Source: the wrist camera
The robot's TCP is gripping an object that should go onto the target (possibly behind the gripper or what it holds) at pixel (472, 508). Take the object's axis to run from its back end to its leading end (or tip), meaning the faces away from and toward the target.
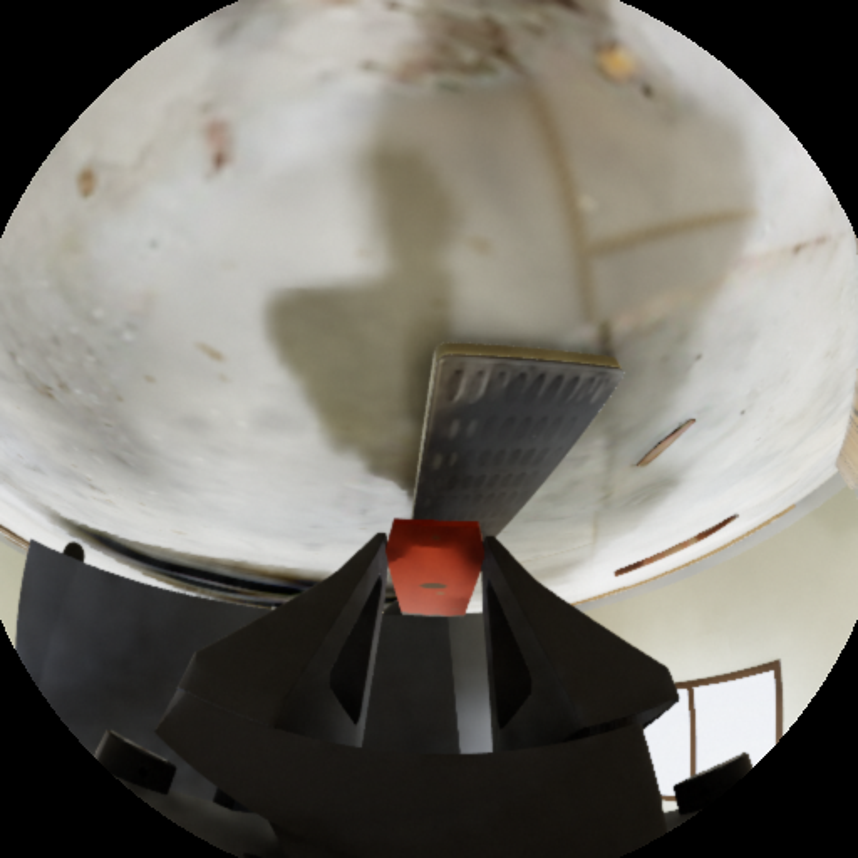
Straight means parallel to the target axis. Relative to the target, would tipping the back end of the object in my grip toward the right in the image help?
Yes
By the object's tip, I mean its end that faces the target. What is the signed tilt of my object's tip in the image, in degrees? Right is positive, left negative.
5.9°
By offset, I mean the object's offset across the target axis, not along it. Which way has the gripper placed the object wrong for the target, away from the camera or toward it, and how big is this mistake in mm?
Away from the camera, 8.2 mm.
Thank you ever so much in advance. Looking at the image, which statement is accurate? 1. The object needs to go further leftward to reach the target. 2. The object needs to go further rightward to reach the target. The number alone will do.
2
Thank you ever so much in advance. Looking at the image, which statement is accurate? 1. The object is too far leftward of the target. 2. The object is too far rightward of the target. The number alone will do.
1
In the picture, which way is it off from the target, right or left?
left
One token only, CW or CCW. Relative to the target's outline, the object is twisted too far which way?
CCW
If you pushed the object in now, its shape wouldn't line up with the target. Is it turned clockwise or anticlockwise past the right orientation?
It's turned anticlockwise past it.
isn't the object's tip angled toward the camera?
no
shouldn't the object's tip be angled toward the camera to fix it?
yes
